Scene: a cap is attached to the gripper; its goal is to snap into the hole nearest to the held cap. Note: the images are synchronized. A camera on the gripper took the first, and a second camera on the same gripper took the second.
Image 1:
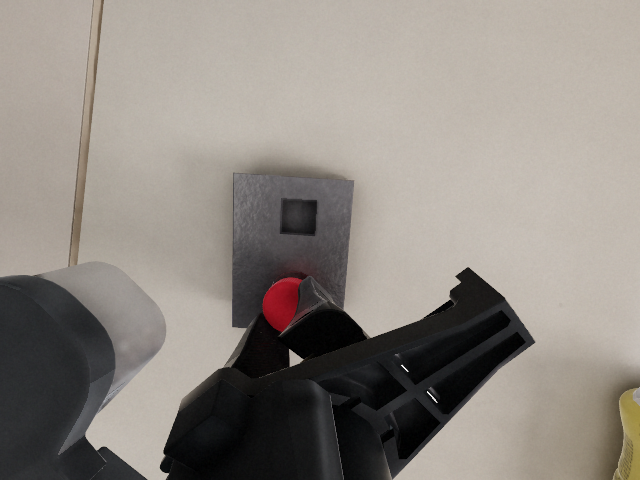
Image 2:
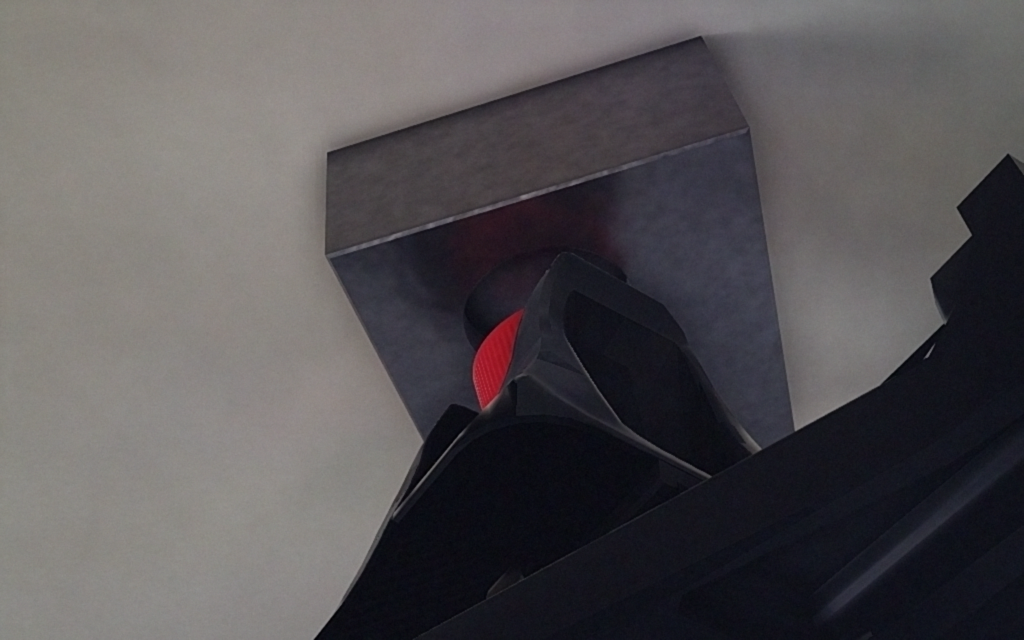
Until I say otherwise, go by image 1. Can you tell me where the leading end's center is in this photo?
(291, 302)

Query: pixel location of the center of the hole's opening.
(294, 294)

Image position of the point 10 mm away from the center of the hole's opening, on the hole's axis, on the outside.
(292, 300)

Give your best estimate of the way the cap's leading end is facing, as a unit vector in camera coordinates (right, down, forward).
[0.13, -0.09, 0.99]

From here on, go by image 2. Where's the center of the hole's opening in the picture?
(549, 314)

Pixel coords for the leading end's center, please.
(559, 358)

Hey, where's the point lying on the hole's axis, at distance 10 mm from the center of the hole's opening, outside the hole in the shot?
(557, 352)

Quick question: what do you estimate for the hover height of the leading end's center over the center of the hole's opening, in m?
0.0118 m

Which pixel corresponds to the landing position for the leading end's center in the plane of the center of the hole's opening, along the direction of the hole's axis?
(549, 312)

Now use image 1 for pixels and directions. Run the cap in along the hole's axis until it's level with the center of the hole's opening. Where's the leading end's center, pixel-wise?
(294, 295)

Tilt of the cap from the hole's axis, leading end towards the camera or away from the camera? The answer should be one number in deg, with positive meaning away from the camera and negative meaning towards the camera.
3.9

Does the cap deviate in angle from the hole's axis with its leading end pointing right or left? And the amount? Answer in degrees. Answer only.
right, 6.5°

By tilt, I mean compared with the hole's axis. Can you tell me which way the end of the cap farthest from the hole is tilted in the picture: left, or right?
Left
